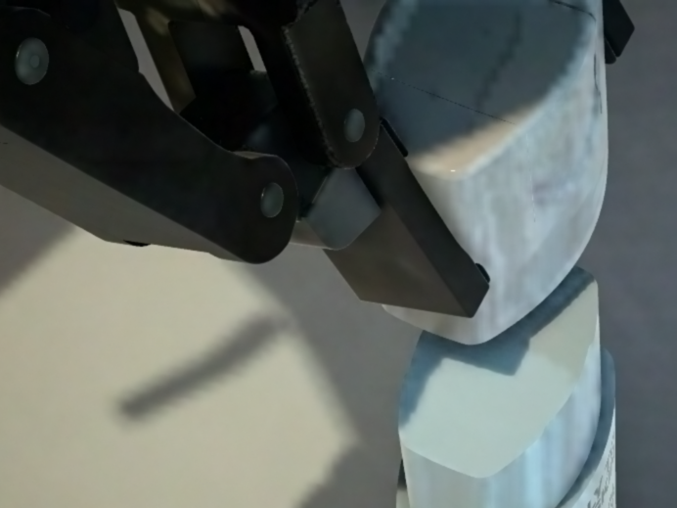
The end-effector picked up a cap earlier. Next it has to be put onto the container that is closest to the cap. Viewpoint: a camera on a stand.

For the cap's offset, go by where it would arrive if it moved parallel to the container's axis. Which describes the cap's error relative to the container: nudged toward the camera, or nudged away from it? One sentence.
It's nudged away from the camera.
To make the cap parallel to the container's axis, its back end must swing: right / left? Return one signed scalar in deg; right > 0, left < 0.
0.6
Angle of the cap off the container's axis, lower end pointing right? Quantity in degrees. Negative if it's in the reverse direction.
0.6
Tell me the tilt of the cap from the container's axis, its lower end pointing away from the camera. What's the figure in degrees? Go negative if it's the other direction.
-0.9
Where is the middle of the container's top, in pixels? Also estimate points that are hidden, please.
(498, 357)
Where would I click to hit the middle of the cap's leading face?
(493, 217)
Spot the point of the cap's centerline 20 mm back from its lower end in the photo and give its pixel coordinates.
(486, 143)
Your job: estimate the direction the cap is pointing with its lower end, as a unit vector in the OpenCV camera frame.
[0.09, 0.50, 0.86]
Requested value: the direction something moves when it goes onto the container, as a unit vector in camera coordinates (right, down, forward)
[0.08, 0.48, 0.87]
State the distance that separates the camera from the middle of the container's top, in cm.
43.7 cm
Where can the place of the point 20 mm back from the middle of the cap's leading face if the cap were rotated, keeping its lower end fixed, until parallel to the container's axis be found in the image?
(487, 144)
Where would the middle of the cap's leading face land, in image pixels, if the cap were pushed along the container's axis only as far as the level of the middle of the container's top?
(495, 240)
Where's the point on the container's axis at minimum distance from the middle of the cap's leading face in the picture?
(496, 335)
